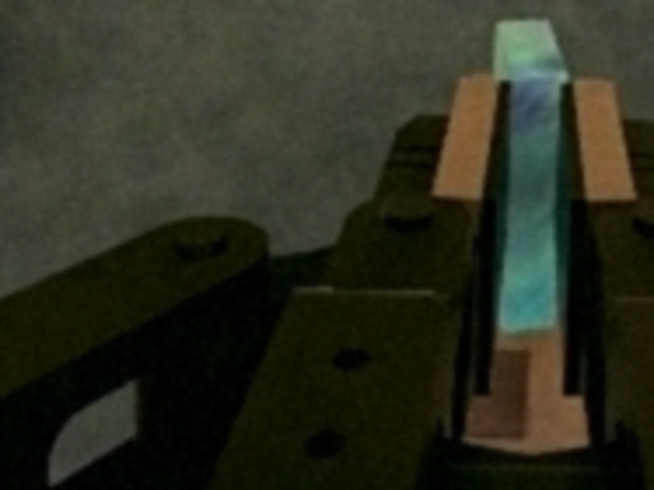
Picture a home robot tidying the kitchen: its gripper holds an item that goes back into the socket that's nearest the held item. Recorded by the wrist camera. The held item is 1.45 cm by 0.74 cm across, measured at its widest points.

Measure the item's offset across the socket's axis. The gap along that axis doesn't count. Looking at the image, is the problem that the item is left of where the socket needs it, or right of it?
It's right of it.

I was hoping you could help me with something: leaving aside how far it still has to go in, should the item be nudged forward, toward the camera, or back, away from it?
forward

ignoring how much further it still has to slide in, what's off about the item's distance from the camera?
it's too far

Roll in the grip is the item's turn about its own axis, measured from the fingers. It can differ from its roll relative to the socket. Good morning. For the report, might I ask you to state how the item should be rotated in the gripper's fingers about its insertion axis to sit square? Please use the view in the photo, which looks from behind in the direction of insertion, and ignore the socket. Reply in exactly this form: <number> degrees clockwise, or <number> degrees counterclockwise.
11 degrees clockwise

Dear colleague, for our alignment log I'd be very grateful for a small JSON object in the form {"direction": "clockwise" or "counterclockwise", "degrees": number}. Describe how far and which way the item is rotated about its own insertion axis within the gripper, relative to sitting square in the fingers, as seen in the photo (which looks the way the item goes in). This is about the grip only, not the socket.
{"direction": "counterclockwise", "degrees": 11}

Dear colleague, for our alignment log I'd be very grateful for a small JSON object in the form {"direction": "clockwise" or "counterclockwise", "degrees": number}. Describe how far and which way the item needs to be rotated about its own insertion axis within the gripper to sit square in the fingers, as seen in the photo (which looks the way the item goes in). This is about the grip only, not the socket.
{"direction": "clockwise", "degrees": 11}

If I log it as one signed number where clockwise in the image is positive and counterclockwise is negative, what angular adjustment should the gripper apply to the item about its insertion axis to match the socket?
10°
